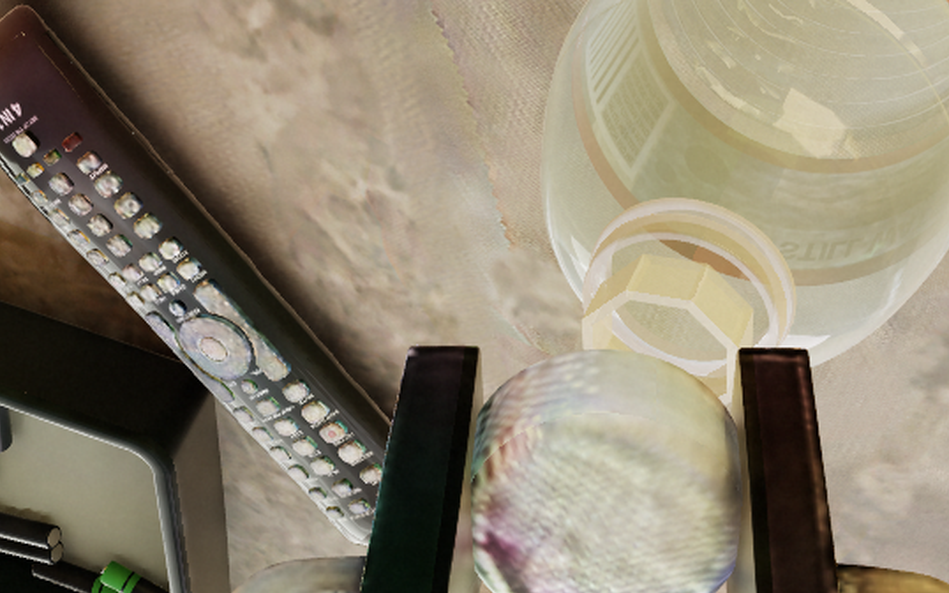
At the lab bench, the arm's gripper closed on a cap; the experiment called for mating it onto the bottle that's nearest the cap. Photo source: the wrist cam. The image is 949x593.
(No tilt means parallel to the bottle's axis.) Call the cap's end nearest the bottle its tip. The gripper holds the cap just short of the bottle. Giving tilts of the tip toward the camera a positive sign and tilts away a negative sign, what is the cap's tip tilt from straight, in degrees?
-14°
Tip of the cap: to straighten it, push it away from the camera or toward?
Toward
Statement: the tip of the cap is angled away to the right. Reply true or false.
false
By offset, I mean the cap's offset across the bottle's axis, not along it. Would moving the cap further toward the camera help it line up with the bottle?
No
